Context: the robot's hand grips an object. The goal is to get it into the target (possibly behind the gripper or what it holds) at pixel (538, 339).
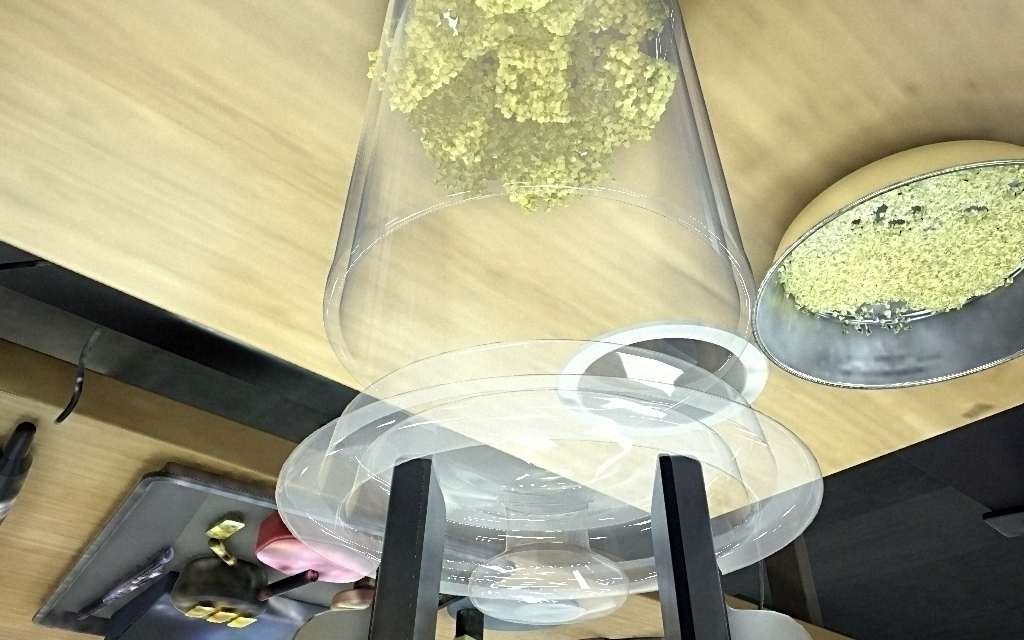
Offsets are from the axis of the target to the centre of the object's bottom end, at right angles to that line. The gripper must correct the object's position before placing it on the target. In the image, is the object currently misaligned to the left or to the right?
To the right

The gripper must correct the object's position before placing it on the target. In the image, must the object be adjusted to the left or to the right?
To the left

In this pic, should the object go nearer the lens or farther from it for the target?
Farther

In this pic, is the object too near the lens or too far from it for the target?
Too near

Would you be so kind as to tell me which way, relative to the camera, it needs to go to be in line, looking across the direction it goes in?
Away from the camera

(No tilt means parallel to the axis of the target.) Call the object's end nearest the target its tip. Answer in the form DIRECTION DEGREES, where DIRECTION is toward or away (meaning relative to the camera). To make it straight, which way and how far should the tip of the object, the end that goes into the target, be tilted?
away 3

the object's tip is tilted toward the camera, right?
yes
